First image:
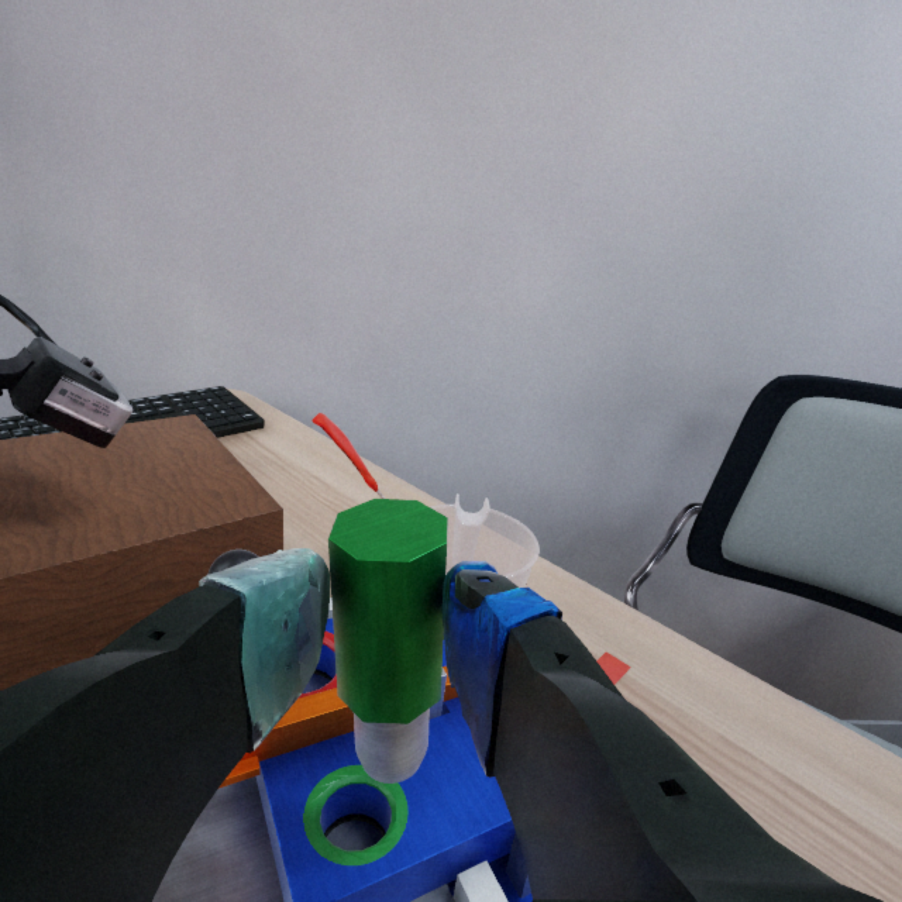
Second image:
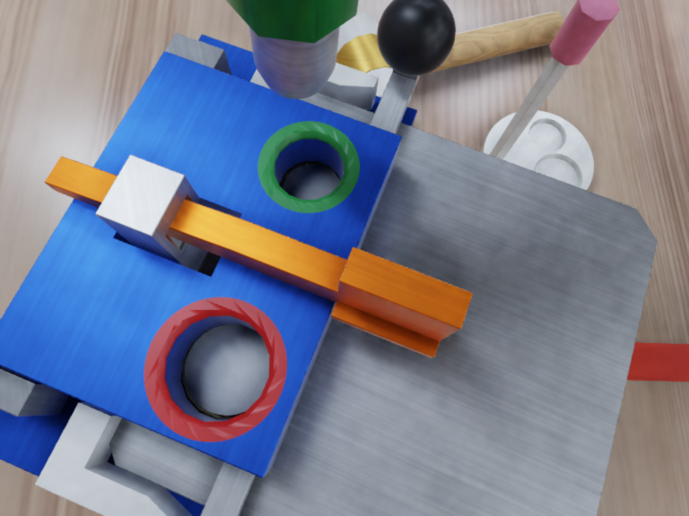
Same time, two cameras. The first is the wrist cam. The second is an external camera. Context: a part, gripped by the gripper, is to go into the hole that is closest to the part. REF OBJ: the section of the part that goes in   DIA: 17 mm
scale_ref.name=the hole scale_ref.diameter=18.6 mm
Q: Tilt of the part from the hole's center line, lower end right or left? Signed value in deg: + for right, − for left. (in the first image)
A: +4

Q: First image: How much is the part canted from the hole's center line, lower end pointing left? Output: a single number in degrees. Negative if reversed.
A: -4

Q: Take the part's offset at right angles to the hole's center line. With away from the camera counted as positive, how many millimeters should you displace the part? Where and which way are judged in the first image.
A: 5 mm

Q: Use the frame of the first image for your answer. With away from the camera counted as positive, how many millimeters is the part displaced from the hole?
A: -5 mm

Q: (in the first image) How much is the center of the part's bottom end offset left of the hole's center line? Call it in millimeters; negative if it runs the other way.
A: -8

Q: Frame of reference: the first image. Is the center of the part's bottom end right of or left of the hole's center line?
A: Right

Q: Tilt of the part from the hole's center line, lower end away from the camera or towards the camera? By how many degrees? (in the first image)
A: 0°
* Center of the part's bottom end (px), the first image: (392, 756)
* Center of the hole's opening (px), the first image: (356, 811)
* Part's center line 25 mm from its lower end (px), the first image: (391, 677)
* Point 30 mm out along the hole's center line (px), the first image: (362, 729)
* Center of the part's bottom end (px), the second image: (295, 70)
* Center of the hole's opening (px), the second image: (308, 165)
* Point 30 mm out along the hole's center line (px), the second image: (302, 97)
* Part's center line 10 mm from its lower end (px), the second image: (294, 39)
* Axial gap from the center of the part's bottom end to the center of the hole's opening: 27 mm
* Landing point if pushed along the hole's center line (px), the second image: (302, 136)
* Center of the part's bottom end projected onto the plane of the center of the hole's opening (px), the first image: (384, 830)

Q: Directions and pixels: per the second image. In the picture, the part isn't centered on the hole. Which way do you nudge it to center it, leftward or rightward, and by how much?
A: Rightward, 1 mm

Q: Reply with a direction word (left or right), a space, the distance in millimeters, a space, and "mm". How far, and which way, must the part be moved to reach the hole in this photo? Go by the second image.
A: right 1 mm
